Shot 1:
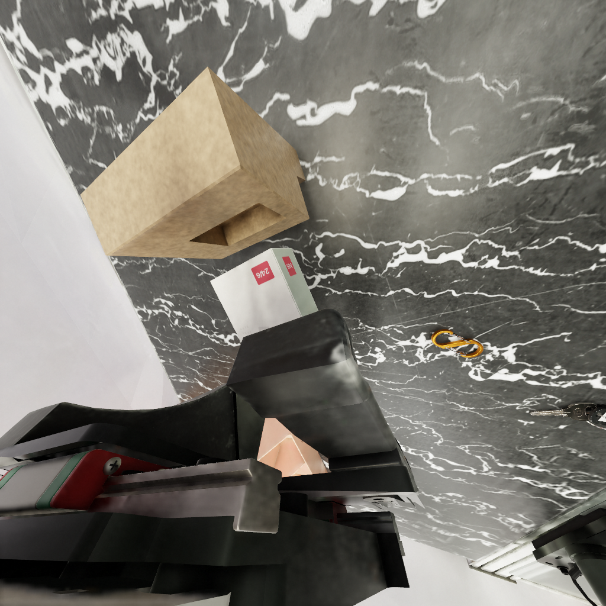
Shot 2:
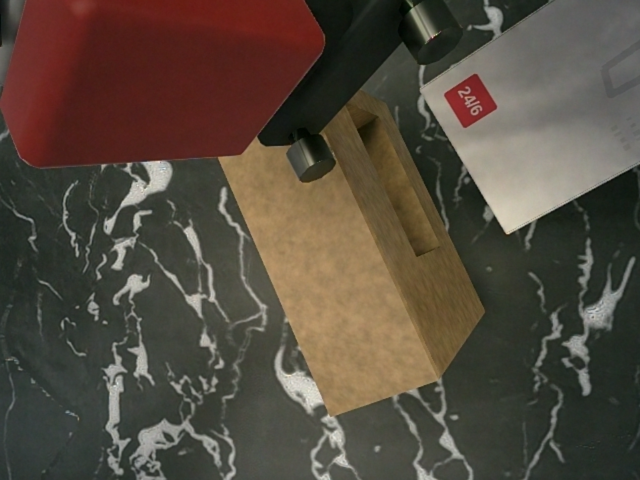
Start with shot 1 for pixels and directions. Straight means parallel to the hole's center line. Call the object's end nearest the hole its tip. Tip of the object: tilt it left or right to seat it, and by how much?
Right by 7°

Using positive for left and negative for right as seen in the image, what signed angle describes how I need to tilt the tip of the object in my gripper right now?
-7°

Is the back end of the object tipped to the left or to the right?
right

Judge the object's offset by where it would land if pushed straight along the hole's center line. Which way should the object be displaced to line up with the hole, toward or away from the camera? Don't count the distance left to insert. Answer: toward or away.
toward

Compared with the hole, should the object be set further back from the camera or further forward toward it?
Further forward
